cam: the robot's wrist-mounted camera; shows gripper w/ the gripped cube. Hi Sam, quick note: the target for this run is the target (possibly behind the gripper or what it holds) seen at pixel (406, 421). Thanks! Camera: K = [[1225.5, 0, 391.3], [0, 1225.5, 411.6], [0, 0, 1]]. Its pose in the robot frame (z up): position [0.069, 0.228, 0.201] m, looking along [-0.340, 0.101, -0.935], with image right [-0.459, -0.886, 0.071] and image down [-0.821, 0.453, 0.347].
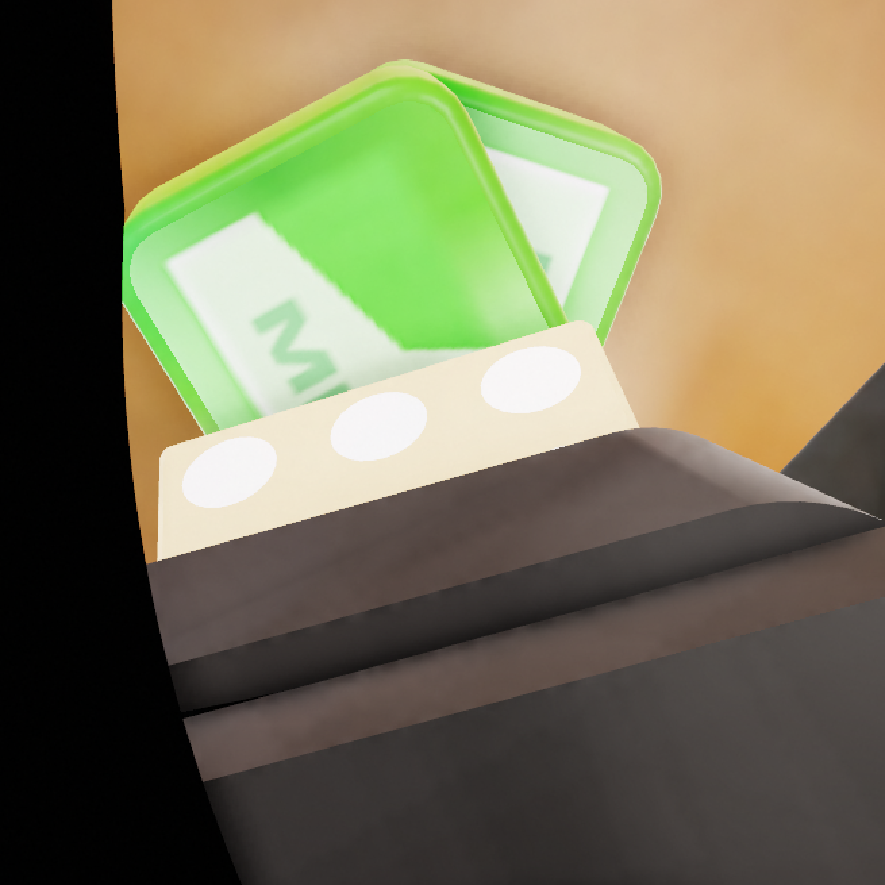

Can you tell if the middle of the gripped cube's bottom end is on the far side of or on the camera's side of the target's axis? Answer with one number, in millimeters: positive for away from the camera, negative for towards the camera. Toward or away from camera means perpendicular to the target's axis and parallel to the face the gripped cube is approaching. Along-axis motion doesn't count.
11.7
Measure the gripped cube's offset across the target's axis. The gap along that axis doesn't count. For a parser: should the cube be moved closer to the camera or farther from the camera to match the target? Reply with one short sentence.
It should be moved closer to the camera.
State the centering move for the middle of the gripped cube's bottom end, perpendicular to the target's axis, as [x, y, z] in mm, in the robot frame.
[11.1, -3.8, 0.0]
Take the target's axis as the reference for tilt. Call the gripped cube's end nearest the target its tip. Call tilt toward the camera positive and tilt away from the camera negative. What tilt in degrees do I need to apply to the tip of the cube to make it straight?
-17.9°
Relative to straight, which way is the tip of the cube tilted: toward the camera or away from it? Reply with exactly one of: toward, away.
toward
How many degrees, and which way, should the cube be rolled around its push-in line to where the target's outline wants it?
9.8° counterclockwise.
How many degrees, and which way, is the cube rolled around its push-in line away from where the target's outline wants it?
9.8° clockwise.
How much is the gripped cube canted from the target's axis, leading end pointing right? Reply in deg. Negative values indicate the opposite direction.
-0.1
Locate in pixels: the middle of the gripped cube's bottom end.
[426, 531]
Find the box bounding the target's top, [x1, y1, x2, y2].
[86, 59, 686, 719]
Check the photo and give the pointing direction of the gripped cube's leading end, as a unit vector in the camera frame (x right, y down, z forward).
[-0.13, -0.61, 0.78]
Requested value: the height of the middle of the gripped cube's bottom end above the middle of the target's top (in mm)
10.8 mm
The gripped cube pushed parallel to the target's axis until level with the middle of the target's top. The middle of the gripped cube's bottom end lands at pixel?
[418, 498]
